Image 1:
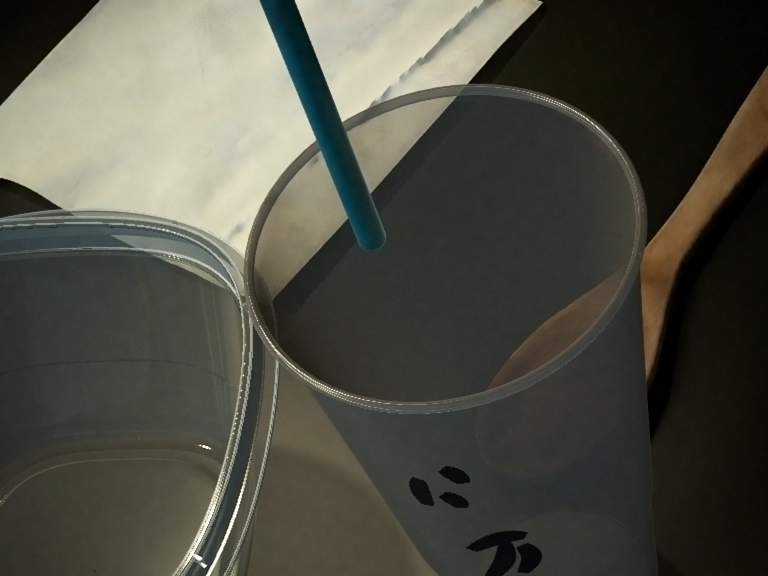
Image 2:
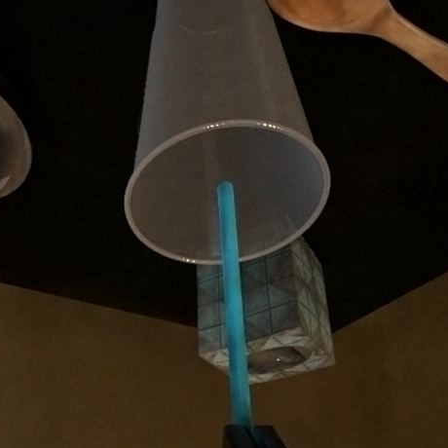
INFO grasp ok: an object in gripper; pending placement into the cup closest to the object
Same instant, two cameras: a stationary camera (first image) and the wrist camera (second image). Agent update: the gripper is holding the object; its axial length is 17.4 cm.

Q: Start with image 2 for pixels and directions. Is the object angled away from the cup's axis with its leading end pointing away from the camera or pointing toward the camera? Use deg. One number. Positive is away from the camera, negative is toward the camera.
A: 0.4

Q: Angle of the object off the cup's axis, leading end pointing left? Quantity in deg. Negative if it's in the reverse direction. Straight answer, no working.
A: -0.3

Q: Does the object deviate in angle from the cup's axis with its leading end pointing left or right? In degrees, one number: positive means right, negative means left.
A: 0.3

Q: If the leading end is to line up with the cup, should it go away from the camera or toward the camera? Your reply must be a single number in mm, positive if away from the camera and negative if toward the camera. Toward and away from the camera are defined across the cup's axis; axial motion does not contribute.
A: 15.9

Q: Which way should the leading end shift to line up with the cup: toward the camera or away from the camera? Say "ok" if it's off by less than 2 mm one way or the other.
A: away
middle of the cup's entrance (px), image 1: (440, 236)
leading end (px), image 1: (373, 241)
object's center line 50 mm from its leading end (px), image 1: (317, 102)
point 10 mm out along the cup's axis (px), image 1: (431, 210)
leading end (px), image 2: (224, 186)
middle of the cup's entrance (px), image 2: (224, 207)
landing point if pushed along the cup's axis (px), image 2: (224, 183)
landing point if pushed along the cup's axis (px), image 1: (374, 245)
